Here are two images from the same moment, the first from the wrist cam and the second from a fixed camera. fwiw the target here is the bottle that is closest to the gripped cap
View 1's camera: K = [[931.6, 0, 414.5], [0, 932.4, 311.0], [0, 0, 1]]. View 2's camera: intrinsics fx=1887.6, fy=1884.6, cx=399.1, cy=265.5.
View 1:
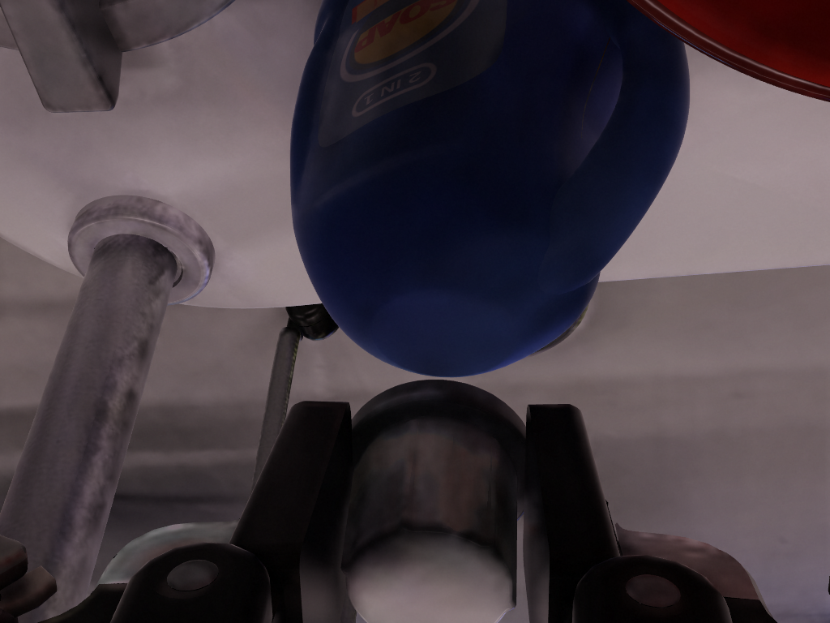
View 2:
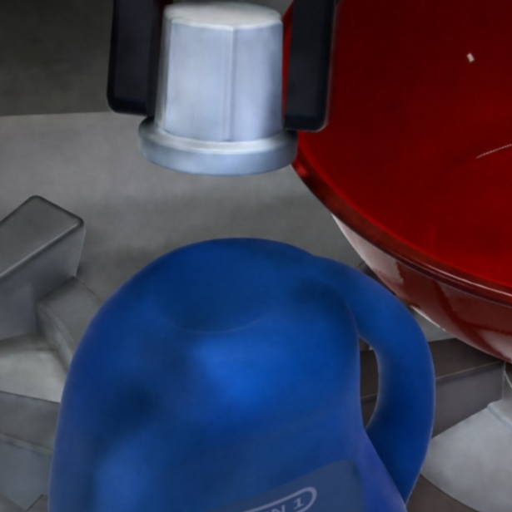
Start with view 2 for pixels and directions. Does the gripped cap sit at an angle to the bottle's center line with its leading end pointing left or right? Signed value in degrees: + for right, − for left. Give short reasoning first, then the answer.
Leading end at (217, 153)
20 mm back along its center line: (221, 35)
If it were straight, that would be at (212, 54)
The difference has a component of 10.3 px right
At about 6.29 px/mm, that's 10.3 / 6.29 = 1.6 mm
Its tail end leans asin(1.6 / 20) = 5° that way, so its leading end points left
=> -5
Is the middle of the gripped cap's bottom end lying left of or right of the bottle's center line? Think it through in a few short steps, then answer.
Leading end at (217, 153), bottle at (216, 285)
Gap along the axis ≈ 24.7 mm
Pushed straight on, it lands at (223, 265)
Its miss has a component of 7.9 px right
Scale that way ≈ 5.82 px/mm
Offset = 7.9 / 5.82 = 1.4 mm
=> right
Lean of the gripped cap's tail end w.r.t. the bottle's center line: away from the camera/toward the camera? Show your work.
If it were straight, the gripped cap would be seen about 52° from end-on
It's seen about 73° from end-on
Its tail end leans 73 - 52 = 21° away from the camera, so its leading end points toward the camera
=> away
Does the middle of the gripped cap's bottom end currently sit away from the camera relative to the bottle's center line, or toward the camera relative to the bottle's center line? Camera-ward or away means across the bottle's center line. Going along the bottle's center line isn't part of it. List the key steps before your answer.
View 2: leading end at (217, 153), bottle at (216, 285)
View 1: leading end at (438, 457), bottle at (445, 335)
Let g be the gap along the axis, d the offset away from view 2's camera, and s the offset to the right in view 2
s ≈ 1.4 mm
In view 2 it looks 21.7 mm out along the axis: 0.74 g + 0.67 d = 21.7
In view 1 it looks 16.5 mm out along the axis: 0.8 g - 0.59 d - 0.14 s = 16.5
Solving: g = 24.7 mm, d = 5.1 mm
=> away
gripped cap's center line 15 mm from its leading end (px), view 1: (432, 535)
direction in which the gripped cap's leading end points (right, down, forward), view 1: [0.07, -0.50, 0.86]
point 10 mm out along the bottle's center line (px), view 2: (214, 241)
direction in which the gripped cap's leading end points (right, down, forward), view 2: [-0.07, 0.94, 0.35]
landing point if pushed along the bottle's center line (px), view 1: (447, 314)
